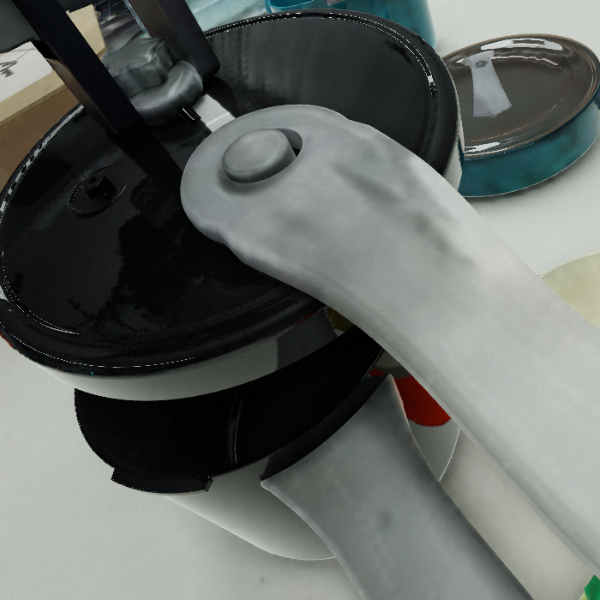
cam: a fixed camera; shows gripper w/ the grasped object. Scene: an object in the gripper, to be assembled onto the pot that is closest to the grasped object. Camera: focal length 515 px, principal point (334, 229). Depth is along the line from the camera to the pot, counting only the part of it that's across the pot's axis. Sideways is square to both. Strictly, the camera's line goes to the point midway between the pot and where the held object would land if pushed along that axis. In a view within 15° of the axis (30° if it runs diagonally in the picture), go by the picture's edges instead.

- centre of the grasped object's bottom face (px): (225, 174)
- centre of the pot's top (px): (234, 290)
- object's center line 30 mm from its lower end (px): (168, 79)
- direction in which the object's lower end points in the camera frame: [0.27, 0.63, 0.73]
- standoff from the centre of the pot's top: 36.7 mm
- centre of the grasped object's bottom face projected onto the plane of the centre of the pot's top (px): (285, 264)
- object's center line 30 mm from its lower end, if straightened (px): (160, 75)

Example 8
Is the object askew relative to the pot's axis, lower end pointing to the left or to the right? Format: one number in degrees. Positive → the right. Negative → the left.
-1

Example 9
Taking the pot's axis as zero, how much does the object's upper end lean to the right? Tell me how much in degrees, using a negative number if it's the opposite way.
1

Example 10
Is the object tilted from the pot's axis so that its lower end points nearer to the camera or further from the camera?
further

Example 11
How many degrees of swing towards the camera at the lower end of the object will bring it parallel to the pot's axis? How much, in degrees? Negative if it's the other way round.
9

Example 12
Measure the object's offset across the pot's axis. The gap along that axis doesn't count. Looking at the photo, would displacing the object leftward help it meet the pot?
Yes

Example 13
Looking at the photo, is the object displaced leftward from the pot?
No
